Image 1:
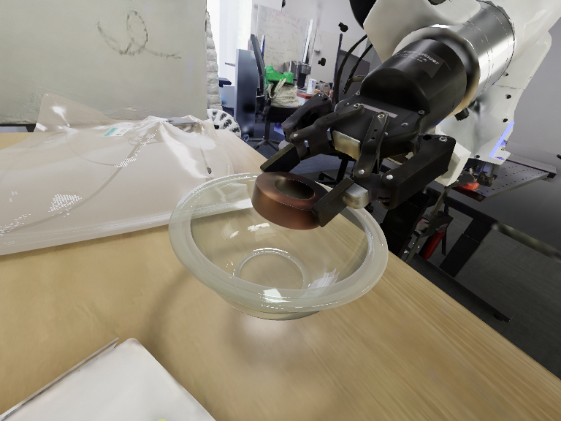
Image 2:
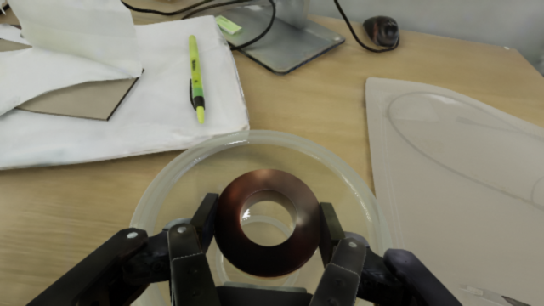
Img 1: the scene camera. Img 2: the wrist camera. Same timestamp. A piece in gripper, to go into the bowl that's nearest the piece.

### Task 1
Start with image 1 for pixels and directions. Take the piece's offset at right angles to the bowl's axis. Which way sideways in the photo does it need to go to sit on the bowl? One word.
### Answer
left
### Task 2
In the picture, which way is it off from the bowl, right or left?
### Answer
right
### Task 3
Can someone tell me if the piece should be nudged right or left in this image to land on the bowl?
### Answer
It should be nudged left.
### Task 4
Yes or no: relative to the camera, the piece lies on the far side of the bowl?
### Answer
Yes
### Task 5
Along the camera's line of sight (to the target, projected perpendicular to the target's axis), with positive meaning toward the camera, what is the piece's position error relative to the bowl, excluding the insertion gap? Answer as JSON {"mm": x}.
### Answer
{"mm": -5.0}
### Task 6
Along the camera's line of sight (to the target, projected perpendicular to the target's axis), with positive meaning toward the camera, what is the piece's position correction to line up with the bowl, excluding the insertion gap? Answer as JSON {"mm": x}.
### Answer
{"mm": 5.0}
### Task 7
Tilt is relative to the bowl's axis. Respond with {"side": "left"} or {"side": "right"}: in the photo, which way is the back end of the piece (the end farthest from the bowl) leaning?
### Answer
{"side": "right"}
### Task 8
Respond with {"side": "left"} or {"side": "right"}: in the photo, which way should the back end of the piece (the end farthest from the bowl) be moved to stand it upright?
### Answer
{"side": "left"}
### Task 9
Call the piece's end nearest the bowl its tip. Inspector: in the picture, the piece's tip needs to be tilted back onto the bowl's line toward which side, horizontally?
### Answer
Right
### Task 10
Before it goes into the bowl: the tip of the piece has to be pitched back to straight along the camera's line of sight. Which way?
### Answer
Away from the lens
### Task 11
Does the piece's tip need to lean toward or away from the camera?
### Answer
It needs to lean away from the camera.
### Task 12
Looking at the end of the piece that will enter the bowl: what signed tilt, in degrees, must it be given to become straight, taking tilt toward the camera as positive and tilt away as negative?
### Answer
-3°
